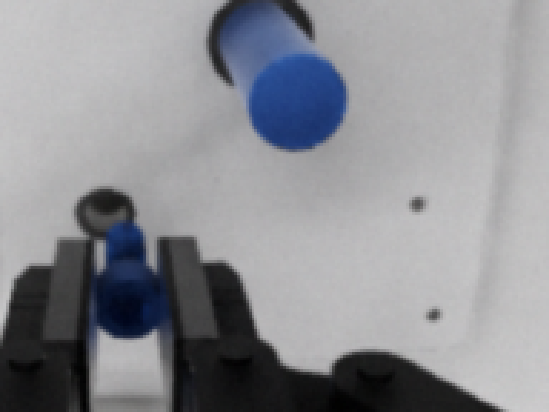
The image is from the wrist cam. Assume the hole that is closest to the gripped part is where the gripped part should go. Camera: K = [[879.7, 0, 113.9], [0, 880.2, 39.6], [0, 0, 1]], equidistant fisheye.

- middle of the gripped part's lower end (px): x=125, y=238
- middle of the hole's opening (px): x=105, y=215
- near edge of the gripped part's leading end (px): x=125, y=221
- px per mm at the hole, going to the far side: 4.2
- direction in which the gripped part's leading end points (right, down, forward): [0.00, -0.24, 0.97]
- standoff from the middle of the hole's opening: 7.4 mm
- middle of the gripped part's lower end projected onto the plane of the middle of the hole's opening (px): x=124, y=223
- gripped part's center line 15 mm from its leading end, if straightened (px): x=125, y=273
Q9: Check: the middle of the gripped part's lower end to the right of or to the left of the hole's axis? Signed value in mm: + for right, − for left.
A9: +4.1
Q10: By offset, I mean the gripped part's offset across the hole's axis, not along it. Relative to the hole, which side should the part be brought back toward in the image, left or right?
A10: Left
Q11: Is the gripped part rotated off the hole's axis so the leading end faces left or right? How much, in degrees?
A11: 1° left
